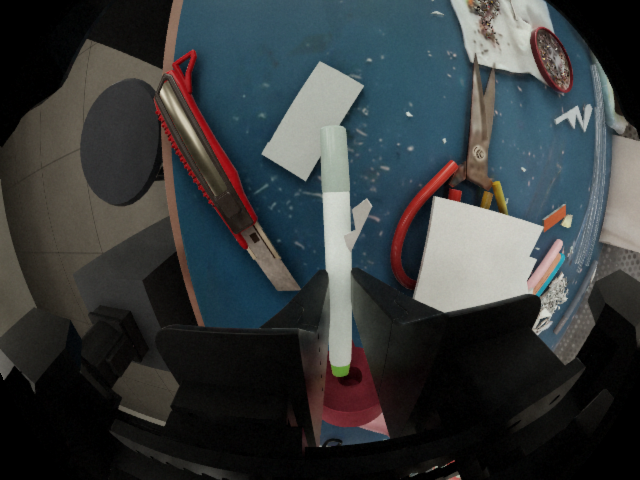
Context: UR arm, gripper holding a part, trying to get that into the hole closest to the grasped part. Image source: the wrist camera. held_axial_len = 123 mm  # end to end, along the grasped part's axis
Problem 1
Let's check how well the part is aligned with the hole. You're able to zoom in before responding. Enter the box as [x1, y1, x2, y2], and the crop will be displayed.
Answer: [270, 310, 380, 420]
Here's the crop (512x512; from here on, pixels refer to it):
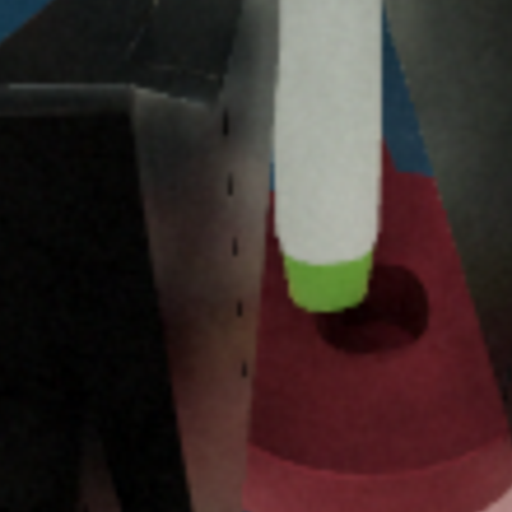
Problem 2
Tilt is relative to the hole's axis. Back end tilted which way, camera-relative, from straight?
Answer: Away from the camera.
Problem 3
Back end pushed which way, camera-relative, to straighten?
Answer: Toward the camera.
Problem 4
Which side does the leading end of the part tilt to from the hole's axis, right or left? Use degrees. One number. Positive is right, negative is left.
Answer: 0
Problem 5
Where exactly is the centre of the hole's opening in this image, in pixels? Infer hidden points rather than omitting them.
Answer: [370, 307]
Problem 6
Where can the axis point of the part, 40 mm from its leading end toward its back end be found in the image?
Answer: [324, 13]
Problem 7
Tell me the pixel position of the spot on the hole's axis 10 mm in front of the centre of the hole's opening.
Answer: [372, 258]
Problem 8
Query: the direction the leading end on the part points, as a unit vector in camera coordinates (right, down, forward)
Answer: [0.05, 0.97, 0.22]
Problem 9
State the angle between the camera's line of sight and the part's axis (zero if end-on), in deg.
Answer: 45°
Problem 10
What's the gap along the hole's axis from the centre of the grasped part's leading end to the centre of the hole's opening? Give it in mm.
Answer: 4 mm
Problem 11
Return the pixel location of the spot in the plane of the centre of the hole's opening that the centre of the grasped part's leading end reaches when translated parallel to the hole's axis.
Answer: [327, 309]
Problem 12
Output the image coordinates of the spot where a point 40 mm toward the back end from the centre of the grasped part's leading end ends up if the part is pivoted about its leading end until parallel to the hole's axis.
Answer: [324, 44]
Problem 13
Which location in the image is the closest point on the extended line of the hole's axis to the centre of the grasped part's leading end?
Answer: [371, 287]
